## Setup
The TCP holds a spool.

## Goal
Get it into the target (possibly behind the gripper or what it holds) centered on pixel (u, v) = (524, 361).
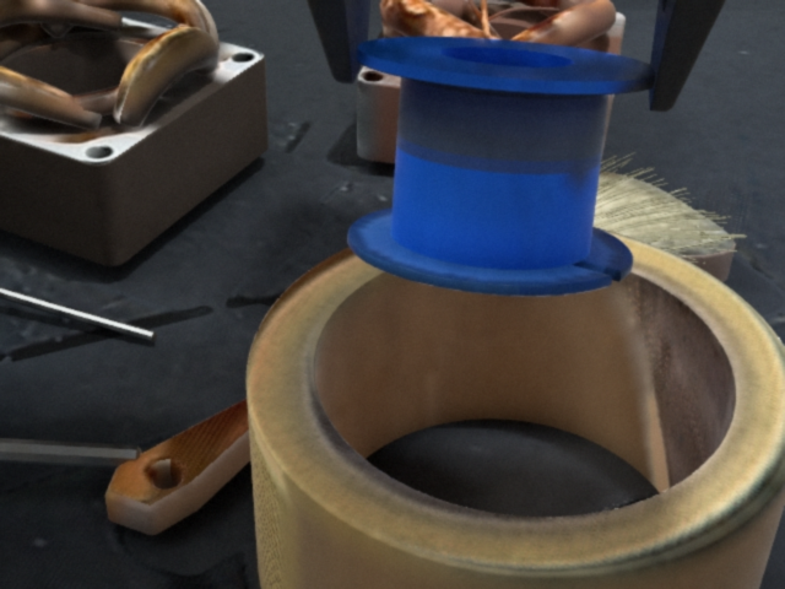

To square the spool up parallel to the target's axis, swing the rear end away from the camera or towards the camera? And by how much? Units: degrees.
towards, 17 degrees
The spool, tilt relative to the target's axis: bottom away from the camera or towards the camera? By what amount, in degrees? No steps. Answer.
towards, 17 degrees
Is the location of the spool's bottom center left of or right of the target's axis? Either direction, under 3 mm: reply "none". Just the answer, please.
left
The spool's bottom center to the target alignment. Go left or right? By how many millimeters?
right, 8.5 mm
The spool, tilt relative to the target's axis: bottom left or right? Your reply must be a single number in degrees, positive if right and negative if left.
0
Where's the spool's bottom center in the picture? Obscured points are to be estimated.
(488, 250)
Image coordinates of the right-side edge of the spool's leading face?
(632, 264)
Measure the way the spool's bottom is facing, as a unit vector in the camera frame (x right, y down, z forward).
[-0.07, 0.94, 0.32]
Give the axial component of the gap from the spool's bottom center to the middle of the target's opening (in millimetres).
24.8 mm
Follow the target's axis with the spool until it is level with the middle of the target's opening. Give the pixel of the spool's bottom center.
(479, 359)
